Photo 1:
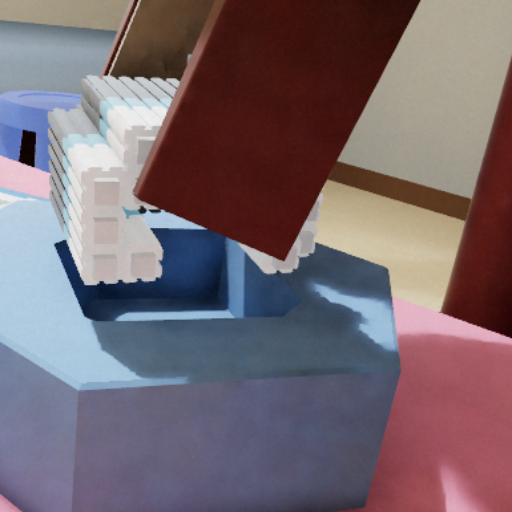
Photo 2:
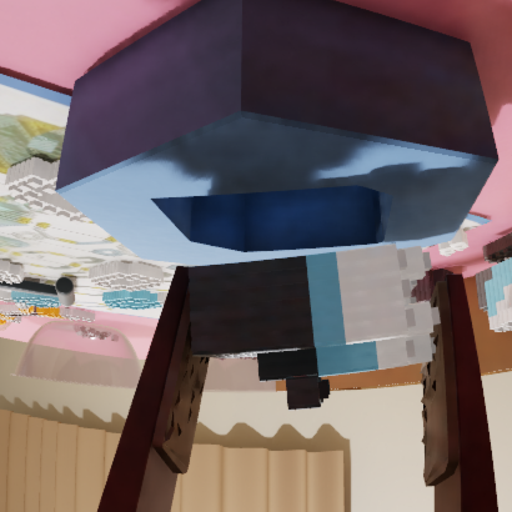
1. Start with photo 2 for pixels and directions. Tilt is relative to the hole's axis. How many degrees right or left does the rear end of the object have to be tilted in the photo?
4° left.
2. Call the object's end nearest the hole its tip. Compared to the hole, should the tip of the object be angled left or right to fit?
Right.
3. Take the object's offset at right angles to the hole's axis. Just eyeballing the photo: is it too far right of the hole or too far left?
It's too far right.
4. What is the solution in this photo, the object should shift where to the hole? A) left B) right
A
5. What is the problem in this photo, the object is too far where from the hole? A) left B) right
B
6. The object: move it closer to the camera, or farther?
Closer
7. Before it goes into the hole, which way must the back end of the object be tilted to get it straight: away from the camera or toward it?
The back end must be tilted 3° toward the camera.
